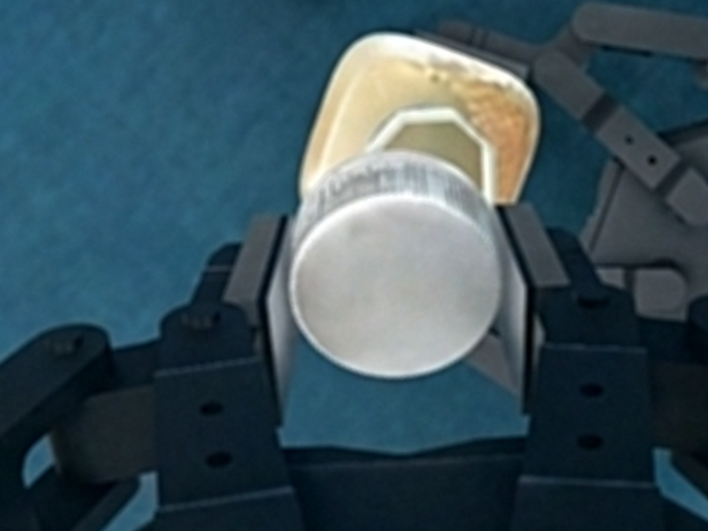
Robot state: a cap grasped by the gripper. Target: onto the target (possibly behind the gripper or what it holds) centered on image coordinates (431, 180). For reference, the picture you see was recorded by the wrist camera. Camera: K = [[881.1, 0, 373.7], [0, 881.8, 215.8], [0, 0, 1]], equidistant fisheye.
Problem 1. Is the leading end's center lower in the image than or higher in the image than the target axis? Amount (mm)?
lower, 5.5 mm
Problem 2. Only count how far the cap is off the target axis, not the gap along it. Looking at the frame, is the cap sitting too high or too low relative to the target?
Too low
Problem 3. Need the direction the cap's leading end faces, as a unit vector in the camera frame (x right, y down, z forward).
[0.00, -0.43, 0.90]
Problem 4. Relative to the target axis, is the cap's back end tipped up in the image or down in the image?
down
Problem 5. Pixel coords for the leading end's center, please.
(394, 243)
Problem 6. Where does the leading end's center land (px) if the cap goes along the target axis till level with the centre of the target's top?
(389, 204)
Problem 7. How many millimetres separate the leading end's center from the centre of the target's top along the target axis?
Can't tell exactly when looking along the axis: roughly 22 to 42 mm. A look from the side would settle it.
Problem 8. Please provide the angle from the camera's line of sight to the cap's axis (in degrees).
28 degrees
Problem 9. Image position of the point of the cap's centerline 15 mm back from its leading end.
(395, 285)
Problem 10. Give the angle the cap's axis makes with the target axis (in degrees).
14 degrees
